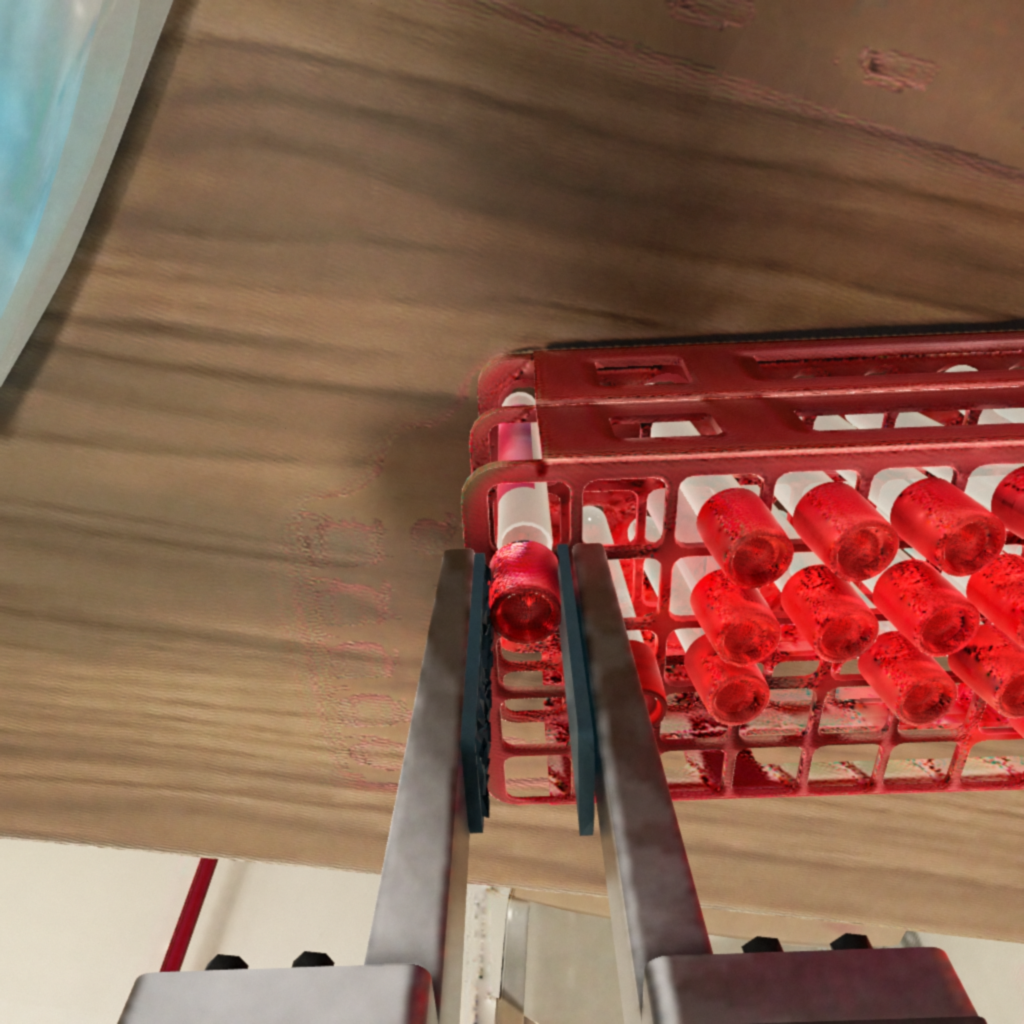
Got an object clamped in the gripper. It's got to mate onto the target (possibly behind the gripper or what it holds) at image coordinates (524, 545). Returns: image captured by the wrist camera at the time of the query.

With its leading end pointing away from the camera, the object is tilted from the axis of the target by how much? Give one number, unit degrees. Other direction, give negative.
2.0

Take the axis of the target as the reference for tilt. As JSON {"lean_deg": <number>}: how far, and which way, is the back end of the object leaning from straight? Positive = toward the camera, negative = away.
{"lean_deg": 2.0}

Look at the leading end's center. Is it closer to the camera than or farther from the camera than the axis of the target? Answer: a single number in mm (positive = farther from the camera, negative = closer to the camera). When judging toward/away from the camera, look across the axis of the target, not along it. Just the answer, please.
5.0

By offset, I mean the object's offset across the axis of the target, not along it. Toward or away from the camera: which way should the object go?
Toward the camera
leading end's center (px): [524, 569]
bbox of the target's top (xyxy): [497, 521, 552, 568]
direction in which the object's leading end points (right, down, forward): [-0.01, -0.48, 0.88]
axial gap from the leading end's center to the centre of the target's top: 1.5 mm
